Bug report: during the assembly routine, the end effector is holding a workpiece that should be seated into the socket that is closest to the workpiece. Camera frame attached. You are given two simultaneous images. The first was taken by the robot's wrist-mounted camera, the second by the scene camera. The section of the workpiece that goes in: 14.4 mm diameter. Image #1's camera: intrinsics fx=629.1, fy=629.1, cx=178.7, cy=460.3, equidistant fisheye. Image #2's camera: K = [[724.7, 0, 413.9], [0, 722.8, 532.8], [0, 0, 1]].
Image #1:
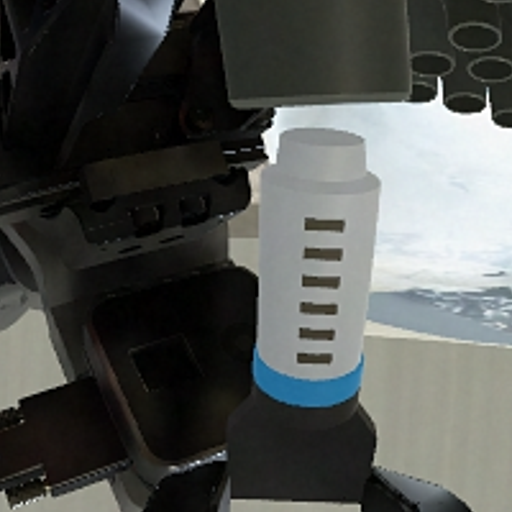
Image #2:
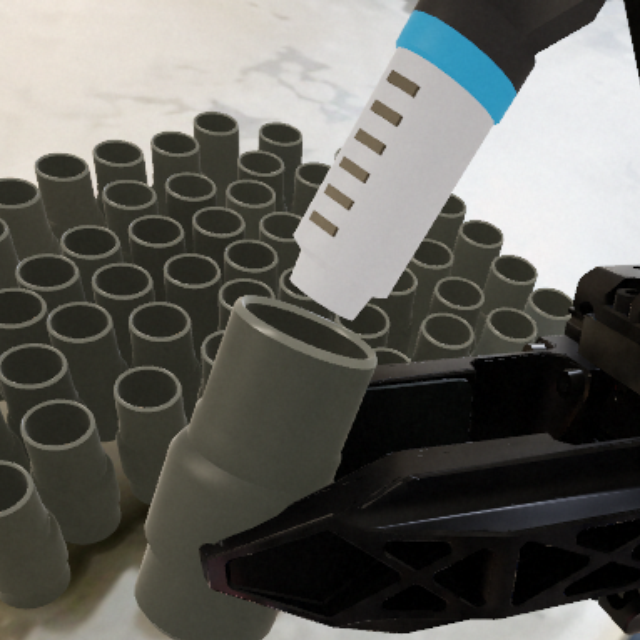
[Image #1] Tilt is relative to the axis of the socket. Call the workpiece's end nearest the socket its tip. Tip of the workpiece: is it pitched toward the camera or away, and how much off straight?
Toward, 7.5°
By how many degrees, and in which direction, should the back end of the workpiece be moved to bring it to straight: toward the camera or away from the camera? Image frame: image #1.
7.5°, toward the camera
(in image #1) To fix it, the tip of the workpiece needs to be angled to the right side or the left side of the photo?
It needs to be angled to the left side.
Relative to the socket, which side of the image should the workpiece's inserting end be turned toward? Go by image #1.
Left
